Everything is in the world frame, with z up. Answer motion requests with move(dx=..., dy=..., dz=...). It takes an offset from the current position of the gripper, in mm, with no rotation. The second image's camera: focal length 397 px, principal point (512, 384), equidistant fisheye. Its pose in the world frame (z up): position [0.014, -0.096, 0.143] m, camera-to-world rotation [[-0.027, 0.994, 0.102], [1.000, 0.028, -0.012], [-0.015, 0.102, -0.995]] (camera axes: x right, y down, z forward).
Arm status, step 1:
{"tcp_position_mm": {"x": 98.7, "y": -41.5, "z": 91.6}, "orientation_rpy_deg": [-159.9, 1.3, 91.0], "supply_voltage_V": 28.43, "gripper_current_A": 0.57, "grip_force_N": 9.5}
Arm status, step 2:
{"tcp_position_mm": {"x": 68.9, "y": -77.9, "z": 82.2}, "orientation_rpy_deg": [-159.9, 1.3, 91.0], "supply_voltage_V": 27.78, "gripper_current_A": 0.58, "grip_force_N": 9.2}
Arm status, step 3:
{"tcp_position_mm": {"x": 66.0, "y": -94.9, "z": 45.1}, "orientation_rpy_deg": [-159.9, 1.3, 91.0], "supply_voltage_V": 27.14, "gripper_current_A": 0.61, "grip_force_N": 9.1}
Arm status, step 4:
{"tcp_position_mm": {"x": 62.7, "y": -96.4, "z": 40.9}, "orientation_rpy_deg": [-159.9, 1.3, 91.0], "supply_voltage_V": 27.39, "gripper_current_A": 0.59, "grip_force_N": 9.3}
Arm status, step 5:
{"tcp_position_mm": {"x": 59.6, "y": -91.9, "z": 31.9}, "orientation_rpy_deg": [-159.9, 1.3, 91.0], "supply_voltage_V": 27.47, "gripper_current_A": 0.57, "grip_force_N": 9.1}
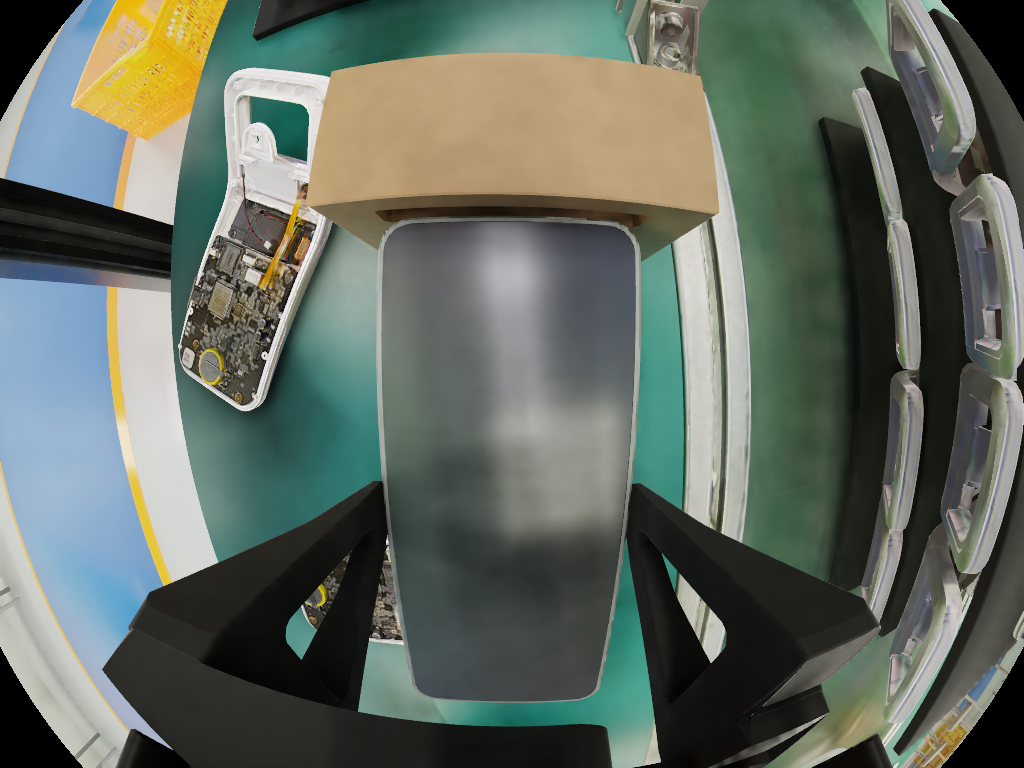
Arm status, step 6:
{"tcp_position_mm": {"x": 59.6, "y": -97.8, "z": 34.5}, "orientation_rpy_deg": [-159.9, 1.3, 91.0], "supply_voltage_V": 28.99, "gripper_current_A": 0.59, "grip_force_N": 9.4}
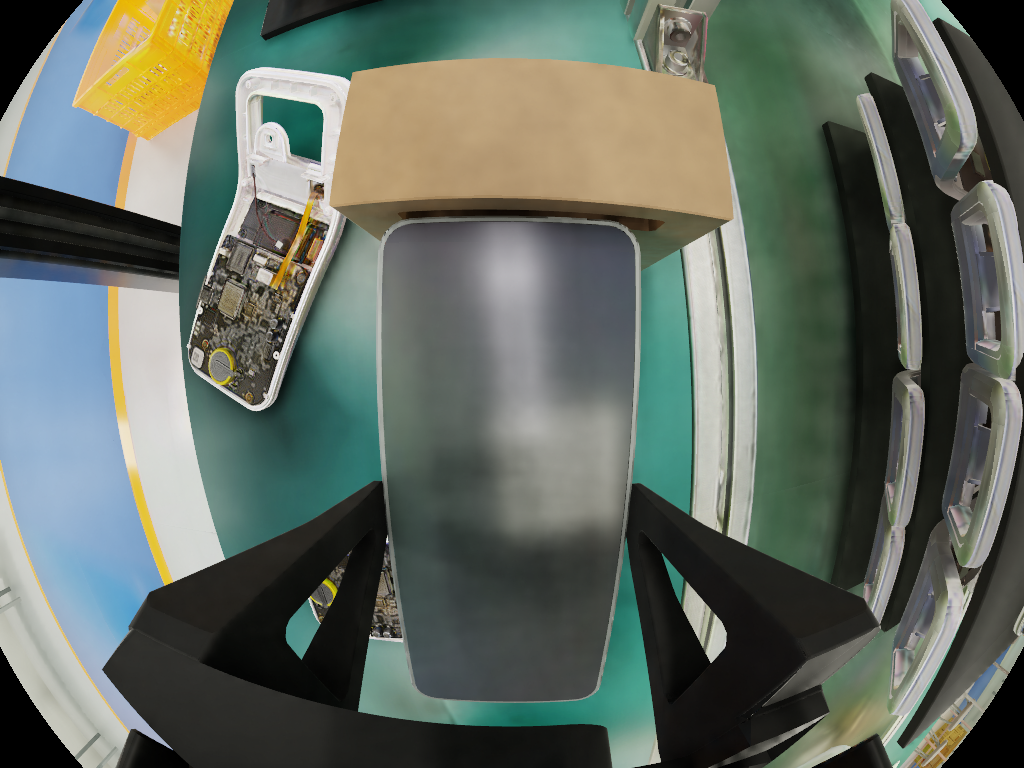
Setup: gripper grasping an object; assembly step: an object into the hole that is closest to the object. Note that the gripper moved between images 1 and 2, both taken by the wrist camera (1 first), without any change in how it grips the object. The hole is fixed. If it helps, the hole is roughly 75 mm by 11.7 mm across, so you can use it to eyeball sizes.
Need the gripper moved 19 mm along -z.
move(dx=0.0, dy=0.0, dz=-19.0)
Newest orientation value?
[-159.9, 1.3, 91.0]
